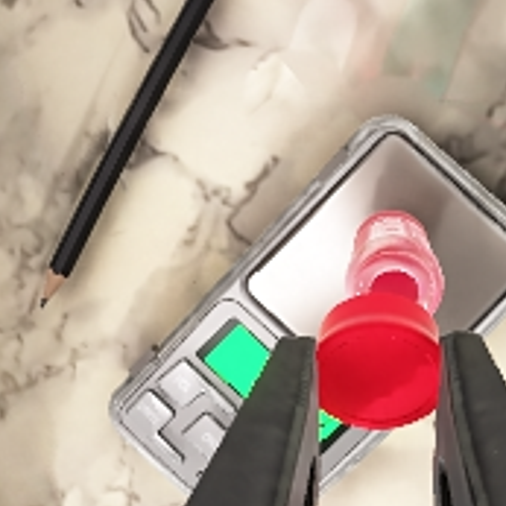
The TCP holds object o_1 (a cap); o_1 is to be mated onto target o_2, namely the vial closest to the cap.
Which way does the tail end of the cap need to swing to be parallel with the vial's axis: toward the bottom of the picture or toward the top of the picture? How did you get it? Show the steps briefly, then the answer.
Leading end at (378,338)
10 mm back along its center line: (378,386)
If it were straight, that would be at (378,359)
The difference has a component of 29.1 px toward the bottom of the picture
At about 7.5 px/mm, that's 29.1 / 7.5 = 3.9 mm
Its tail end leans asin(3.9 / 10) = 23° that way, so its leading end points toward the top of the picture
Answer: up
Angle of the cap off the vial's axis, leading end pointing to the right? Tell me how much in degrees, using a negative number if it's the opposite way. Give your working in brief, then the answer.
Leading end at (378,338)
10 mm back along its center line: (378,386)
If it were straight, that would be at (378,359)
The difference has a component of 0.0 px to the right
At about 8.17 px/mm, that's 0.0 / 8.17 = 0.0 mm
Its tail end leans asin(0.0 / 10) = 0° that way
Answer: 0
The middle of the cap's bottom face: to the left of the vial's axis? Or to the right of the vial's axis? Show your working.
Leading end at (378,338), vial at (394,295)
Gap along the axis ≈ 35.4 mm
Pushed straight on, it lands at (379,287)
Its miss has a component of 15.4 px to the left
Scale that way ≈ 5.63 px/mm
Offset = 15.4 / 5.63 = 2.7 mm
Answer: left
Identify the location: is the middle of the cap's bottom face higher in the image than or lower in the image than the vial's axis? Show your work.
Leading end at (378,338), vial at (394,295)
Gap along the axis ≈ 35.4 mm
Pushed straight on, it lands at (379,287)
Its miss has a component of 8.3 px toward the top of the picture
Scale that way ≈ 5.39 px/mm
Offset = 8.3 / 5.39 = 1.5 mm
Answer: higher
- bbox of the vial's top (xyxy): [350, 253, 438, 337]
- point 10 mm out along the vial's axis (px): (395,308)
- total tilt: 23°
